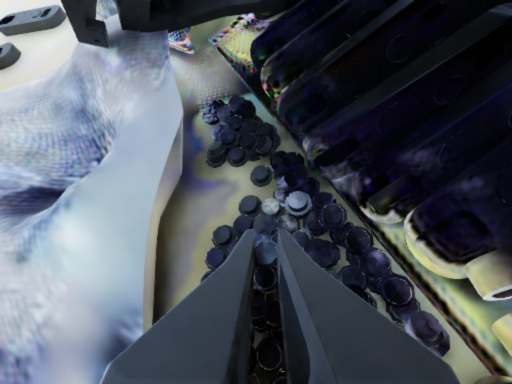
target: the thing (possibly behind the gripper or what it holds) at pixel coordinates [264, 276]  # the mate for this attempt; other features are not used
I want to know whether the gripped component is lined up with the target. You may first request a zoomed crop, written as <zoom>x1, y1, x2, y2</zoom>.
<zoom>210, 200, 310, 300</zoom>
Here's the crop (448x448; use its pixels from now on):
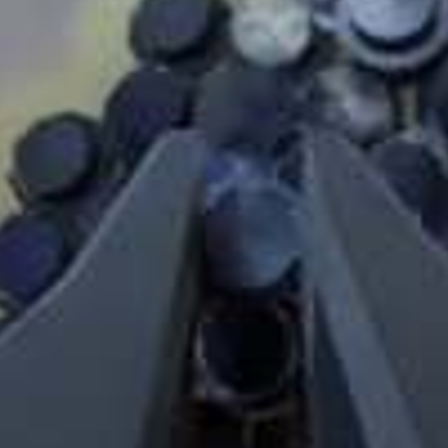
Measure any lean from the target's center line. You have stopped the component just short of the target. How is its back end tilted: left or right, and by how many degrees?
Right, 13°
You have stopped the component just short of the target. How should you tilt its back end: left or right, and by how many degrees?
Left, 13°
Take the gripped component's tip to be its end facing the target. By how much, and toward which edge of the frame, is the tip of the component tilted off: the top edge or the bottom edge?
11° toward the top edge
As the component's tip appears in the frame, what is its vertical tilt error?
Tip tilted up
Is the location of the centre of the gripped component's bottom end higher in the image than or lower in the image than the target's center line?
higher
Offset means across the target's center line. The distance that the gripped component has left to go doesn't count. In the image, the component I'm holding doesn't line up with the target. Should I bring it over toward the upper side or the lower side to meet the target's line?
lower
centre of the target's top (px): (243, 343)
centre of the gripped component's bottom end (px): (248, 240)
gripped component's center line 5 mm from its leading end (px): (250, 237)
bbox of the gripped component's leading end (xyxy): [183, 175, 314, 308]
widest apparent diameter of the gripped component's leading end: 136 px
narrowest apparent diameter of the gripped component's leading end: 130 px
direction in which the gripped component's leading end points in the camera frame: [0.00, 0.28, 0.96]
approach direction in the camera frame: [0.23, 0.44, 0.87]
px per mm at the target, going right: 9.7
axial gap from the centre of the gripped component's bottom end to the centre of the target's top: 5.9 mm
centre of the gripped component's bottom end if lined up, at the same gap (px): (230, 333)
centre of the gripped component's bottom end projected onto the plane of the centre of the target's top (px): (260, 255)
